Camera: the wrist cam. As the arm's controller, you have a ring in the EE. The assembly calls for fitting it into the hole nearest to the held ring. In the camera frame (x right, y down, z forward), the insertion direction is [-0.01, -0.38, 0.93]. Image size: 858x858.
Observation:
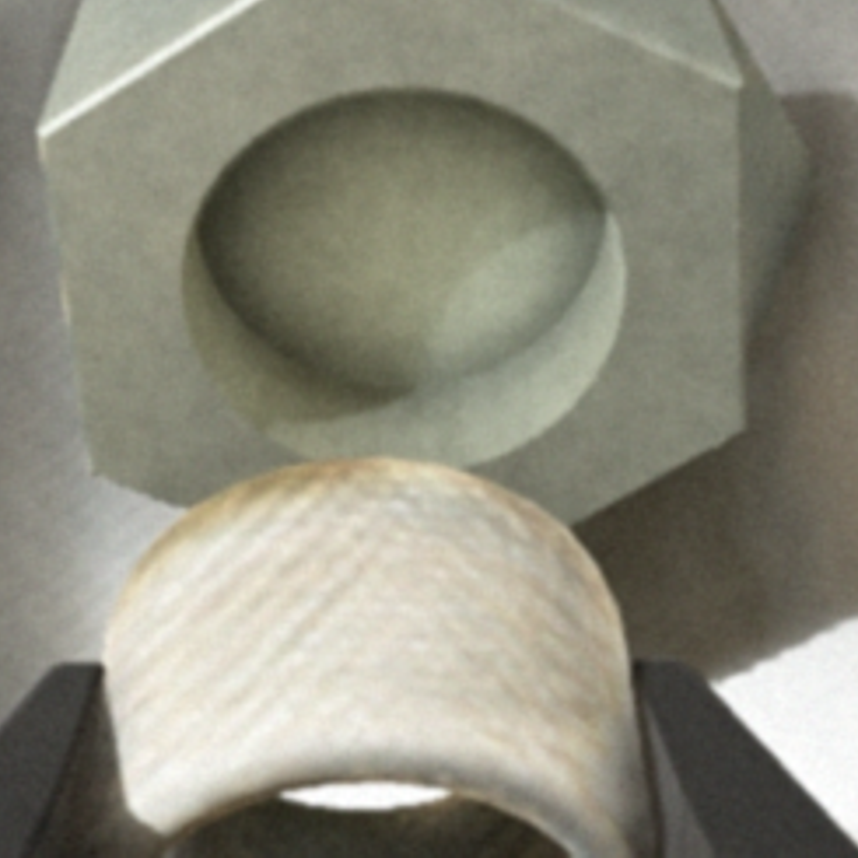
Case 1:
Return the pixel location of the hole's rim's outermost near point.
[401, 86]
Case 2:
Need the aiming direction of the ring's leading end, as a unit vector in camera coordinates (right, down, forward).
[-0.02, -0.46, 0.89]
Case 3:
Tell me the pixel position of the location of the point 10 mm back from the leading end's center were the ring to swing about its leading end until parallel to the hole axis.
[364, 783]
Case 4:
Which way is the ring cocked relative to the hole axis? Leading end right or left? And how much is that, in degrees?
0°
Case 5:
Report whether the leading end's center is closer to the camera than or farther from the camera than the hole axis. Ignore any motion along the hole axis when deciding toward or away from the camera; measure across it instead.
Farther
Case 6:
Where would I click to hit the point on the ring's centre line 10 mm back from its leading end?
[365, 796]
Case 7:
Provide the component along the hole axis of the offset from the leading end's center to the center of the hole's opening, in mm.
35.8 mm
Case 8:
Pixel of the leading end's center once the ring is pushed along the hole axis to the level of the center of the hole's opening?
[366, 328]
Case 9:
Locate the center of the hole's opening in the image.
[403, 289]
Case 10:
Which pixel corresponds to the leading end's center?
[365, 655]
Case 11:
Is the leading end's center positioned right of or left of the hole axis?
Left
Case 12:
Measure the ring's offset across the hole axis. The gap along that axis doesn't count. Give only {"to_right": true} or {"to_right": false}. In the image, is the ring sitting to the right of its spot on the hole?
{"to_right": false}
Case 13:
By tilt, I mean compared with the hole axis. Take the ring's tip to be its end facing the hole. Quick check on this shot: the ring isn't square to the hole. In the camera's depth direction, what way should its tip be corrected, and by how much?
Away from the camera, 5°
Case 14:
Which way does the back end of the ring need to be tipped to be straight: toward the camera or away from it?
The back end needs to be tipped toward the camera.
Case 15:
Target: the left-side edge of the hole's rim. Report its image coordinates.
[180, 292]
